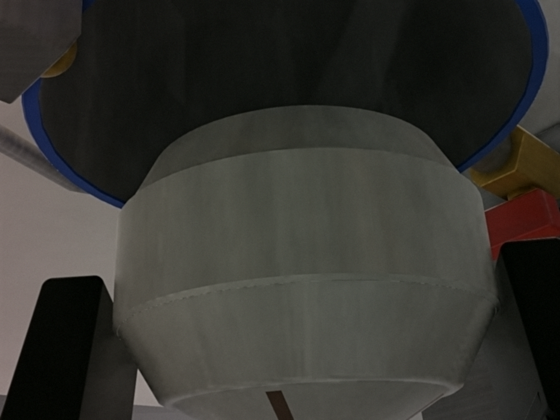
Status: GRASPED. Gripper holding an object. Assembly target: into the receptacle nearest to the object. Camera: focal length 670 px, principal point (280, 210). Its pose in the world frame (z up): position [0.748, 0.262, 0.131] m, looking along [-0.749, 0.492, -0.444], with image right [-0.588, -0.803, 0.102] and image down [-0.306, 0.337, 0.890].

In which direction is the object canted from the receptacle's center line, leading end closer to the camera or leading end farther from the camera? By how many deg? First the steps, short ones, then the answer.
If it were straight, the object would be seen about 61° from end-on
It's seen about 65° from end-on
Its back end leans 65 - 61 = 4° farther from the camera, so its leading end points closer to the camera
Answer: 4° closer
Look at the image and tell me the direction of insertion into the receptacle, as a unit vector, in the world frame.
[0.00, 0.00, -1.00]
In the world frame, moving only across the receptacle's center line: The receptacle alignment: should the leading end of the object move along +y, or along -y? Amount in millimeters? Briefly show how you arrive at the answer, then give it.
Move right ≈ 0.0 mm, along [-0.52, -0.85, 0.00]
Move farther from the camera ≈ -2.7 mm, along [-0.85, 0.52, 0.00]
y: 0.0 × -0.85 + -2.7 × 0.52 = -1.4 mm
Answer: 1.4 mm -y
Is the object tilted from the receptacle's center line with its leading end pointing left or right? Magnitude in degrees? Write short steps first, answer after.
Leading end at (295, 172)
20 mm back along its center line: (305, 323)
If it were straight, that would be at (314, 319)
The difference has a component of 9.9 px left
At about 8.4 px/mm, that's 9.9 / 8.4 = 1.2 mm
Its back end leans asin(1.2 / 20) = 3° that way, so its leading end points right
Answer: 3° right
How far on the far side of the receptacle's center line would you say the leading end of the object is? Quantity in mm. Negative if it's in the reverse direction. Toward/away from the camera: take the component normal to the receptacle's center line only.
2.7
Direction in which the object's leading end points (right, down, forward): [-0.05, -0.93, 0.37]
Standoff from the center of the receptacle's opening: 5.8 mm
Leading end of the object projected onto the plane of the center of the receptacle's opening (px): (290, 135)
